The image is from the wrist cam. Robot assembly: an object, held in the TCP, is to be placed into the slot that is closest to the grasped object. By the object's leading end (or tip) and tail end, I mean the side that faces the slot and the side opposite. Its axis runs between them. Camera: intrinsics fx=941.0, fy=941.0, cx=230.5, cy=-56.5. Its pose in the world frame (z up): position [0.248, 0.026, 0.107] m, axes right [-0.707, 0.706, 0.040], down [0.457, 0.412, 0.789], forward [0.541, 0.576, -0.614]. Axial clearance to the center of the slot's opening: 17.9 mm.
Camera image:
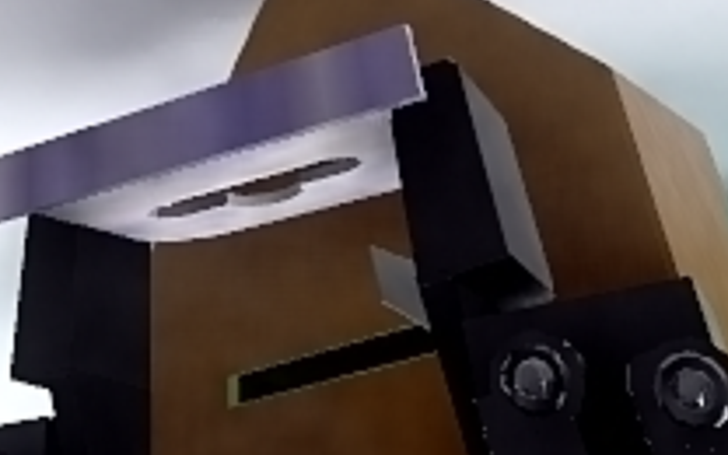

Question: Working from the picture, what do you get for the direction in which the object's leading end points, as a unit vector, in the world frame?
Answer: [0.25, 0.96, -0.14]
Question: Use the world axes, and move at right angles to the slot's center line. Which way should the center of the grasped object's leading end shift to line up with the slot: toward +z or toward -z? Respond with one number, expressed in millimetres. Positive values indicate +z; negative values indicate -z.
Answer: 12.5
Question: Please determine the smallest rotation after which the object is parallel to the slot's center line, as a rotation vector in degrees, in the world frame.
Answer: [8, 0, 15]
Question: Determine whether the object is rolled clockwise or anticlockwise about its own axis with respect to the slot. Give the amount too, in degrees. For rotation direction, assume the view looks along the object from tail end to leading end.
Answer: Clockwise, 1°
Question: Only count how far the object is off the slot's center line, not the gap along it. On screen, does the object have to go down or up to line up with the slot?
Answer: Down
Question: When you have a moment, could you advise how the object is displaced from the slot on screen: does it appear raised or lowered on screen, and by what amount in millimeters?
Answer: Raised, 15.0 mm
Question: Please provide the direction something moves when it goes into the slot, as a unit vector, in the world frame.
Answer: [0.00, 1.00, 0.00]
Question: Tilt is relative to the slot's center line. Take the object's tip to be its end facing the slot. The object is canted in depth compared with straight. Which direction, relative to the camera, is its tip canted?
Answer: Away from the camera
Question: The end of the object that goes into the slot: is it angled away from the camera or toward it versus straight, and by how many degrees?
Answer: Away from the camera, 17°
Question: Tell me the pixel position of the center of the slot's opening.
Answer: [357, 357]
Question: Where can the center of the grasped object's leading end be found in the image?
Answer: [304, 207]
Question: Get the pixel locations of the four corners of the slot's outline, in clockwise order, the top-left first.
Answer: [238, 375], [497, 302], [503, 334], [239, 403]
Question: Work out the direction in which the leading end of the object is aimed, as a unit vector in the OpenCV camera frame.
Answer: [0.49, 0.40, 0.77]
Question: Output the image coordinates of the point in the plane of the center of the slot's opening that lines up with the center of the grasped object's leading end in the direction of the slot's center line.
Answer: [395, 241]
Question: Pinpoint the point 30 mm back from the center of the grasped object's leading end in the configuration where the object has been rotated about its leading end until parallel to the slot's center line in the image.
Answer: [108, 132]
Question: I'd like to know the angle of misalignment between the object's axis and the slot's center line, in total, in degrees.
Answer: 17°
